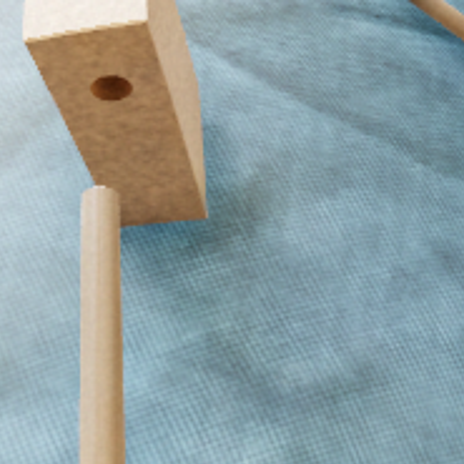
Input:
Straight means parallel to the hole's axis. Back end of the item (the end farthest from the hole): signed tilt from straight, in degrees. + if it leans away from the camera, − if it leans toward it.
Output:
7°
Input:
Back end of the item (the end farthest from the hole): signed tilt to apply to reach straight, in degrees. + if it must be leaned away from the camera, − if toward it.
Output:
-7°
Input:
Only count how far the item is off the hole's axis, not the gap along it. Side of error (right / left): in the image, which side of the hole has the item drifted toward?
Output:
Left
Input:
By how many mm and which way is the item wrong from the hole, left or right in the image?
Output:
1.7 mm left
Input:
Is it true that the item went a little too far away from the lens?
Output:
No
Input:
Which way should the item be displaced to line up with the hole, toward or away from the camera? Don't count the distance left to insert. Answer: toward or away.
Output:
away
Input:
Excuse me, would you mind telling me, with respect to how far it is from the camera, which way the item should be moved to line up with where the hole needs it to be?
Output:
Farther from the camera
